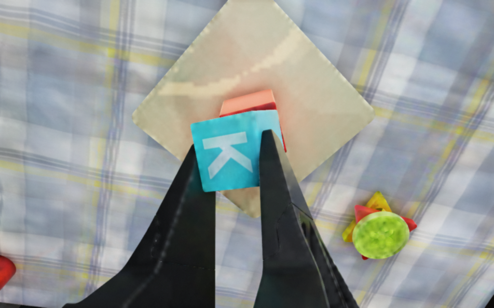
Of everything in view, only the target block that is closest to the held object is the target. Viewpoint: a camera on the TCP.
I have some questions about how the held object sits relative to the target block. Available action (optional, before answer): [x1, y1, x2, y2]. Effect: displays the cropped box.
[150, 90, 300, 240]
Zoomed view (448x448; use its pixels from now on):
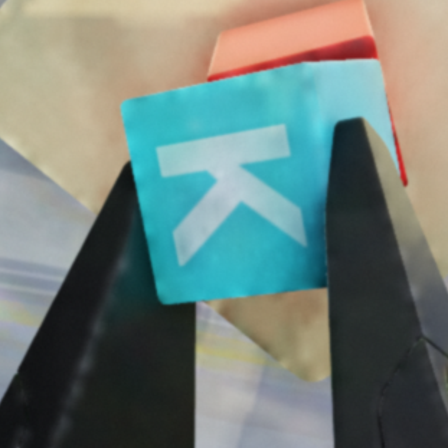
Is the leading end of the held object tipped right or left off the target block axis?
right
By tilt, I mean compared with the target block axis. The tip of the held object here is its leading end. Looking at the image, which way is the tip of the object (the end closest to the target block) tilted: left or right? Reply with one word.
right
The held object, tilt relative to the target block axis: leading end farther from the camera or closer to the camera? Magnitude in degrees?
16 degrees farther
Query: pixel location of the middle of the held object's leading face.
(312, 163)
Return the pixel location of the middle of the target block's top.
(309, 135)
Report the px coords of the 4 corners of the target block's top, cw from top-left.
(203, 77), (373, 33), (410, 189), (251, 227)
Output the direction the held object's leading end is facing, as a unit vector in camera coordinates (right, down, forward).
[0.38, -0.14, 0.91]
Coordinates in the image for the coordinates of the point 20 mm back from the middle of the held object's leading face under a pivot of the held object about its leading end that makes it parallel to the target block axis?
(314, 217)
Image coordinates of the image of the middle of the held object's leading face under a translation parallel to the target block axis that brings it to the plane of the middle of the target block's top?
(311, 133)
